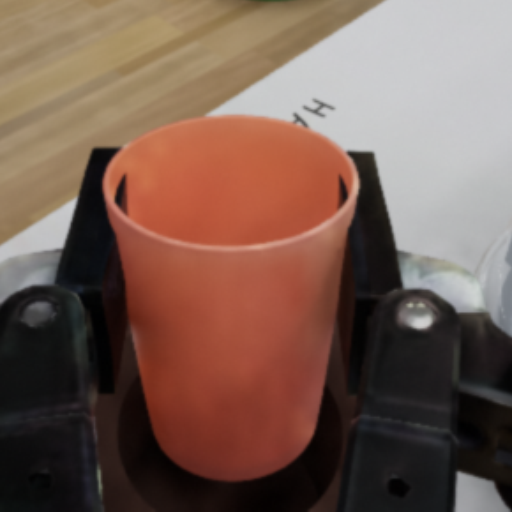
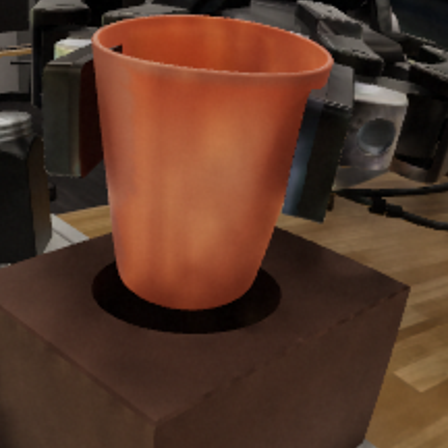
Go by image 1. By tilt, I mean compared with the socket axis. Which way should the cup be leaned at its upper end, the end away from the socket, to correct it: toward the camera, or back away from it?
Toward the camera

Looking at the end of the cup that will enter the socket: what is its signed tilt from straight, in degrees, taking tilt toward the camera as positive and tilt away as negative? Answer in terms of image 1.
11.2°

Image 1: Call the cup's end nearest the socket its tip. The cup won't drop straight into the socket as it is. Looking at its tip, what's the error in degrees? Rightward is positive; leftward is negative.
+6.2°

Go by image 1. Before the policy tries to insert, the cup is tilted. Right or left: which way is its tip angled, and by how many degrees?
Right, 6.2 degrees

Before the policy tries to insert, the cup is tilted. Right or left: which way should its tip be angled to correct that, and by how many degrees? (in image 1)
Left, 6.2 degrees

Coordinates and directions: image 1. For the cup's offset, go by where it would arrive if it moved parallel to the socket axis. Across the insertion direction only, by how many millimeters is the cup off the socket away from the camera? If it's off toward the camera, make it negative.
-1 mm

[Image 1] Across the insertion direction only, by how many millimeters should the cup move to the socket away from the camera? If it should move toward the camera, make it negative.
+1 mm

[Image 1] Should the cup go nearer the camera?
No
